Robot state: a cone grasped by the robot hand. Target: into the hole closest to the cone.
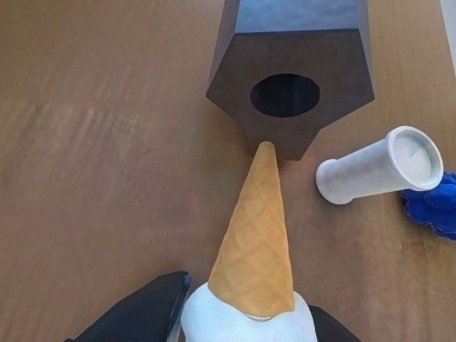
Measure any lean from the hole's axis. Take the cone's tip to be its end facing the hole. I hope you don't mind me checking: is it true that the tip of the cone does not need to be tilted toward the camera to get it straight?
Yes
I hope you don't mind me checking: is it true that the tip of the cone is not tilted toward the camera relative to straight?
No
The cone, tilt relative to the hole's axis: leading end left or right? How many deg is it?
1.4° right
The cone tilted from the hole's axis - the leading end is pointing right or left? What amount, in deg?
1.4° right
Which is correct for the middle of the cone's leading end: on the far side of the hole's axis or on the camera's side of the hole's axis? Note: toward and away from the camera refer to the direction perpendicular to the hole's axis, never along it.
Far side
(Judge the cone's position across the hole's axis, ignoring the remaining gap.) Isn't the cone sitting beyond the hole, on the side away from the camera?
Yes
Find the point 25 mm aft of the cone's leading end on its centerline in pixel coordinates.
x=259, y=208
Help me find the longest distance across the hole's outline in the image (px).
70
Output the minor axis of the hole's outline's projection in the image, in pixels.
44
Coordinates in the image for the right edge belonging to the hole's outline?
x=319, y=99
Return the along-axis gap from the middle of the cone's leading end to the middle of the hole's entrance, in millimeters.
11
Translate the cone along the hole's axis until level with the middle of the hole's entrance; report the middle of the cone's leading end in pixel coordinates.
x=269, y=115
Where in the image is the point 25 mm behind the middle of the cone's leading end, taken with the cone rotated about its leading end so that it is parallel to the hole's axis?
x=261, y=207
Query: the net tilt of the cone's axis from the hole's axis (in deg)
8.3
